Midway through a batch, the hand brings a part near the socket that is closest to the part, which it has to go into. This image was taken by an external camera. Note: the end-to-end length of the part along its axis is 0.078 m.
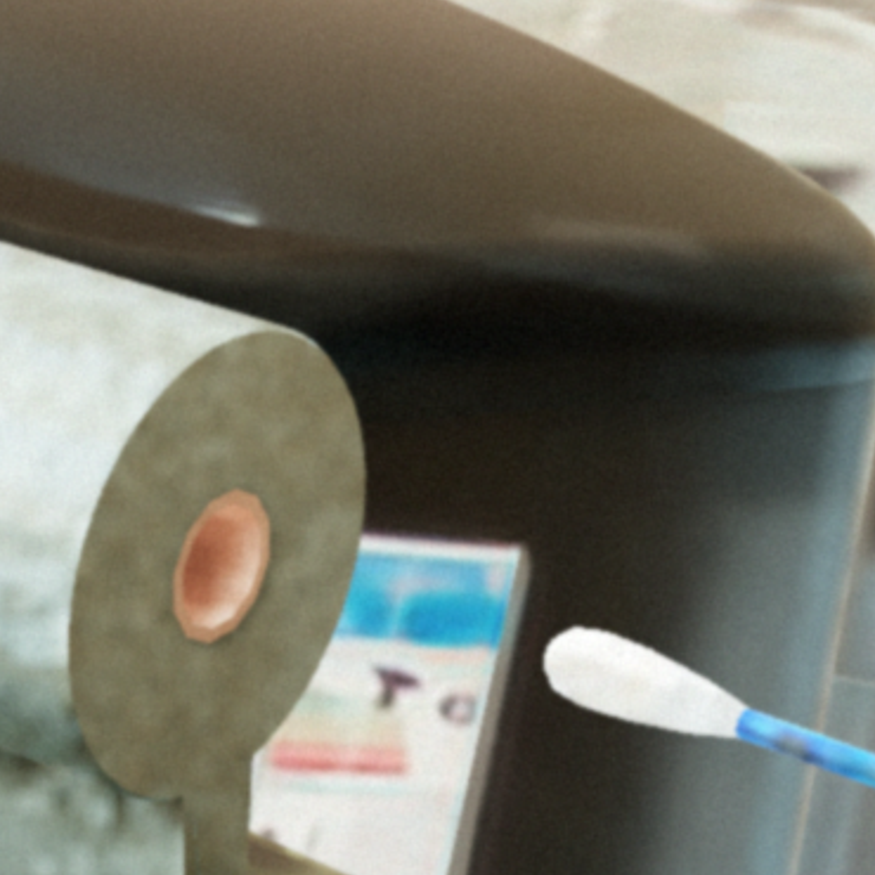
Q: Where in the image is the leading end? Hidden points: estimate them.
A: (549, 652)

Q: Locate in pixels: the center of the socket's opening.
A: (222, 566)

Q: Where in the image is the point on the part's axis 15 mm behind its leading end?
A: (725, 716)

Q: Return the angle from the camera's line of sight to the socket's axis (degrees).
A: 57°

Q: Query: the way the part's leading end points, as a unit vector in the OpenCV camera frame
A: [-0.82, -0.29, 0.49]

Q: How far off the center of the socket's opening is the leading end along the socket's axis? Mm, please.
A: 30 mm

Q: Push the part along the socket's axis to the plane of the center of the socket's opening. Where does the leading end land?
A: (232, 546)

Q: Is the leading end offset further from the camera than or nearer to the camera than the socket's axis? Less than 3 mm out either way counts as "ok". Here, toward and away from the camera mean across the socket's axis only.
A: ok

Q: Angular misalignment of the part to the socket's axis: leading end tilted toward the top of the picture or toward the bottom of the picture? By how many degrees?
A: up, 1°

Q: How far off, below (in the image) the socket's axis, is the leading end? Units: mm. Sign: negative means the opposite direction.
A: -2

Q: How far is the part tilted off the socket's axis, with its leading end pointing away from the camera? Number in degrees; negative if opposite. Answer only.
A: -4

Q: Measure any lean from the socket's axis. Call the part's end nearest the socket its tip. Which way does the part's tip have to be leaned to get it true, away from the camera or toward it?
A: Away
